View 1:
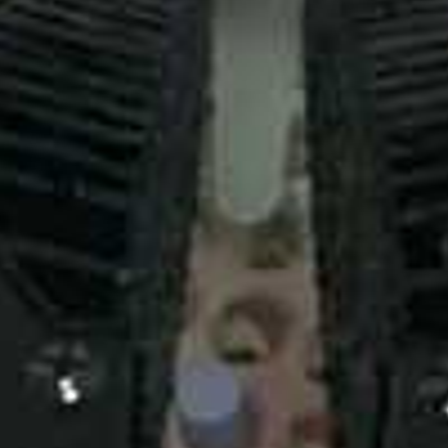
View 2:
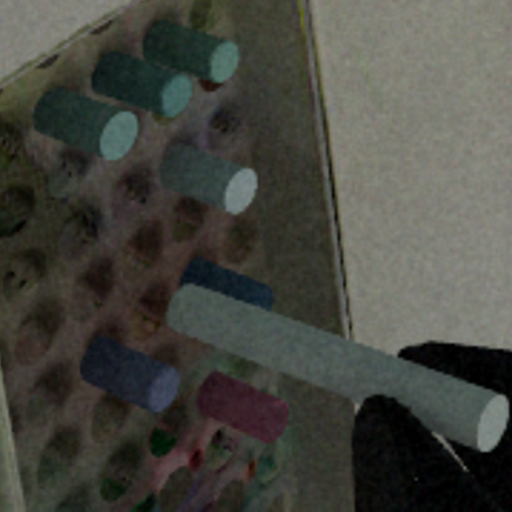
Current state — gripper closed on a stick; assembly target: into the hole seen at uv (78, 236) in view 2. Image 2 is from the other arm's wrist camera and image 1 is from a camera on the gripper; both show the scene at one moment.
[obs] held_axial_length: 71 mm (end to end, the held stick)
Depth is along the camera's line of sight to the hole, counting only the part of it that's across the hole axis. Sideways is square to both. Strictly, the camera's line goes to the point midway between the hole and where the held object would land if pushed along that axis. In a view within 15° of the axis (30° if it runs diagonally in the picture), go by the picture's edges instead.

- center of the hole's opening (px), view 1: x=263, y=240
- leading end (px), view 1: x=246, y=193
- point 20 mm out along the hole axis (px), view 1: x=263, y=184
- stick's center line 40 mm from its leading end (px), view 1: x=256, y=42
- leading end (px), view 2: x=181, y=306
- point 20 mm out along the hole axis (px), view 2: x=150, y=266
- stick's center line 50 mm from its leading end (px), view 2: x=394, y=386
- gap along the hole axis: 28.2 mm
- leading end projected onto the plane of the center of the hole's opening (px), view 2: x=78, y=261
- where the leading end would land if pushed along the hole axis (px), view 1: x=248, y=272
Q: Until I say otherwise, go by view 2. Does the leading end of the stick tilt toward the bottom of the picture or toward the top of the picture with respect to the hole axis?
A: down
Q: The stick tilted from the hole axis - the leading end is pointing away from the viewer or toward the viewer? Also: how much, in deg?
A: toward, 1°
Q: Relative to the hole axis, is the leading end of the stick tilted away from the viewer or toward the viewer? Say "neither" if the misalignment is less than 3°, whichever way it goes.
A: neither
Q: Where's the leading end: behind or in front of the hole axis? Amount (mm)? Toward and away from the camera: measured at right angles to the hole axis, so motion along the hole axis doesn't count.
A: behind, 3.2 mm
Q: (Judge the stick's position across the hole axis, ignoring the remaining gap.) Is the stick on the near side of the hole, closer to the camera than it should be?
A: No
